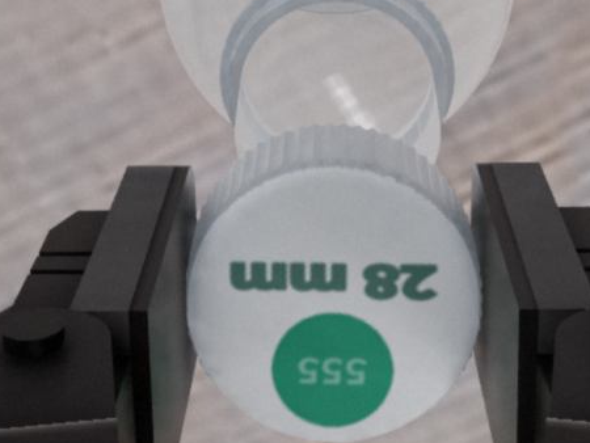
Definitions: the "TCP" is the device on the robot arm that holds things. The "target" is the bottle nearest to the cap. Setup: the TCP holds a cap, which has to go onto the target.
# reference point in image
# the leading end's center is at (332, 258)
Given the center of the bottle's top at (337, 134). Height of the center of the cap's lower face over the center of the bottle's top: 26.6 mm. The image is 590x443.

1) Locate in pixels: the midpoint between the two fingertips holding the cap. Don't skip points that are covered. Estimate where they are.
(332, 273)
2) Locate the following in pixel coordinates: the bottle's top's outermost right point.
(442, 133)
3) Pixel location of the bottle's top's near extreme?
(336, 38)
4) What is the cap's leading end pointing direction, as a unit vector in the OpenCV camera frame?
[0.03, -0.16, 0.99]
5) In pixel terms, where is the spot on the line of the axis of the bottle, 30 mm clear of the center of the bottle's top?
(339, 262)
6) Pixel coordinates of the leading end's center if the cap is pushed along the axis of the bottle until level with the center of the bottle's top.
(331, 146)
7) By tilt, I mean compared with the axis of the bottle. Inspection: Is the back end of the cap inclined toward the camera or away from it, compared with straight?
The back end is inclined 11° toward the camera.
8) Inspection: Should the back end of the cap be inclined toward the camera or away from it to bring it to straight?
The back end should be inclined 11° away from the camera.
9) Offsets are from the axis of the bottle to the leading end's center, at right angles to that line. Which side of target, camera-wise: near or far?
Far.
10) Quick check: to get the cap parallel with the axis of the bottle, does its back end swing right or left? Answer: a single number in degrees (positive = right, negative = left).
0
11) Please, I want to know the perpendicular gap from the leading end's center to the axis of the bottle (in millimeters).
1.8 mm
